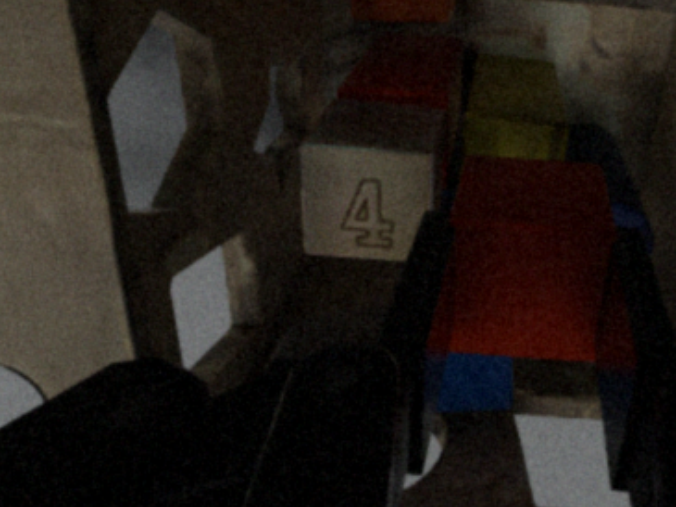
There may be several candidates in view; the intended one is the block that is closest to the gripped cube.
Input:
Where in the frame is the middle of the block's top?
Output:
(512, 165)

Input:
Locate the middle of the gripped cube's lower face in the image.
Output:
(530, 216)

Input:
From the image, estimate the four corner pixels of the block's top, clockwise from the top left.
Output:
(464, 113), (570, 124), (555, 214), (456, 205)

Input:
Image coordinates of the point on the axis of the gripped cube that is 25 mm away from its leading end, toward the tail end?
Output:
(526, 290)

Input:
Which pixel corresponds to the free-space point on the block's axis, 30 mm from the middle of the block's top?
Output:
(512, 226)

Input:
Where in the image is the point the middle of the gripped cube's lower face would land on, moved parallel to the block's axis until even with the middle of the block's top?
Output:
(526, 147)

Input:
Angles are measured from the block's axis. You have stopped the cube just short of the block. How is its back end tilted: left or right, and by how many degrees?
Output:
Left, 3°

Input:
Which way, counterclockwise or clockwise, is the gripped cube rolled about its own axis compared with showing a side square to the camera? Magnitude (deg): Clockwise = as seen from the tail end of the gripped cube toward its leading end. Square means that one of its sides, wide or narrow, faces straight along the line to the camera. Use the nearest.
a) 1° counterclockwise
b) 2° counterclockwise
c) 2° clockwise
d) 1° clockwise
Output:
c

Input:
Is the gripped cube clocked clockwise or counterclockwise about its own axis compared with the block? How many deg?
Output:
counterclockwise, 3°

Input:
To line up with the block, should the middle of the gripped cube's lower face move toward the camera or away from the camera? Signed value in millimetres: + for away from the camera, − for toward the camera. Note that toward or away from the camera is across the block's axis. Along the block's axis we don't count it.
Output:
5.3

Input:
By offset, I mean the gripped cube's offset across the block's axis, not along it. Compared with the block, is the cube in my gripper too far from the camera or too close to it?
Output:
It's too close to the camera.
